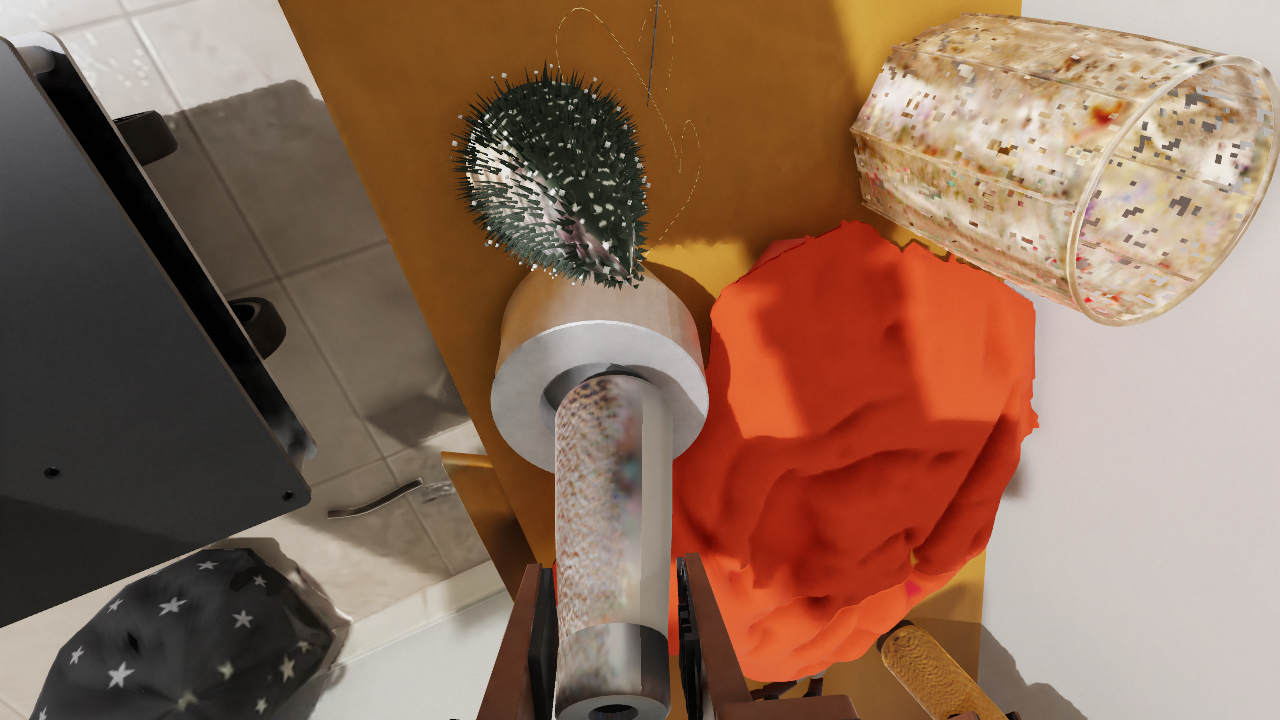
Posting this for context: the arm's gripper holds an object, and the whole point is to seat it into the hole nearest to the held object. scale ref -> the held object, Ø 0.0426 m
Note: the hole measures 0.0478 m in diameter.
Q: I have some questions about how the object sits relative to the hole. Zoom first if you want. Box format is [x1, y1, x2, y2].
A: [310, 10, 1020, 720]
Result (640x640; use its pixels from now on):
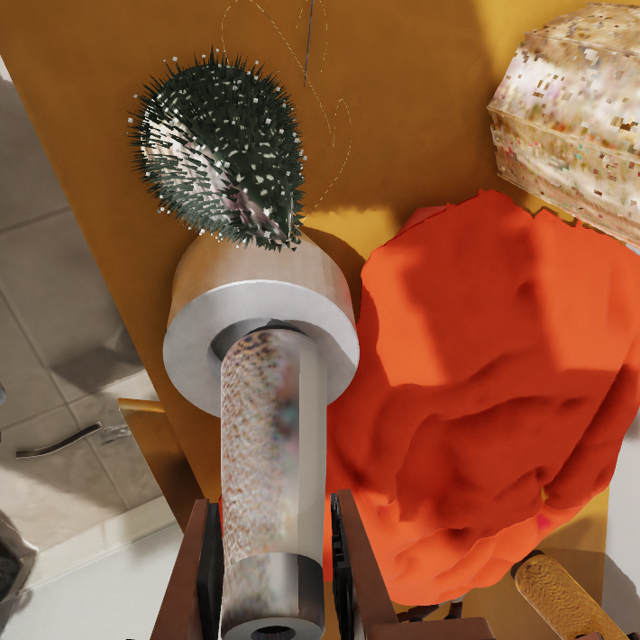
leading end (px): [274, 351]
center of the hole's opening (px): [261, 360]
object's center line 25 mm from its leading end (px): [274, 398]
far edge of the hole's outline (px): [262, 398]
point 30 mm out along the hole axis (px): [261, 412]
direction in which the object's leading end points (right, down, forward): [-0.03, -0.68, 0.73]
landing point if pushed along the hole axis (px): [274, 343]
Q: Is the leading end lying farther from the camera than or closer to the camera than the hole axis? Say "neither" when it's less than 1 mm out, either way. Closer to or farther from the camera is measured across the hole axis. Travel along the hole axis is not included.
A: closer
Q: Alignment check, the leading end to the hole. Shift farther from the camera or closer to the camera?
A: farther
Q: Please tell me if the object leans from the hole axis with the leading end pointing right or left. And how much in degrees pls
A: 0°
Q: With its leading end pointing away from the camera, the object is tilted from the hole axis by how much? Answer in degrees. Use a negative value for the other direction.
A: -4
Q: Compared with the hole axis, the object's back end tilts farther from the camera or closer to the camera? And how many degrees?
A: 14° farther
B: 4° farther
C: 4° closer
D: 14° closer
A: B
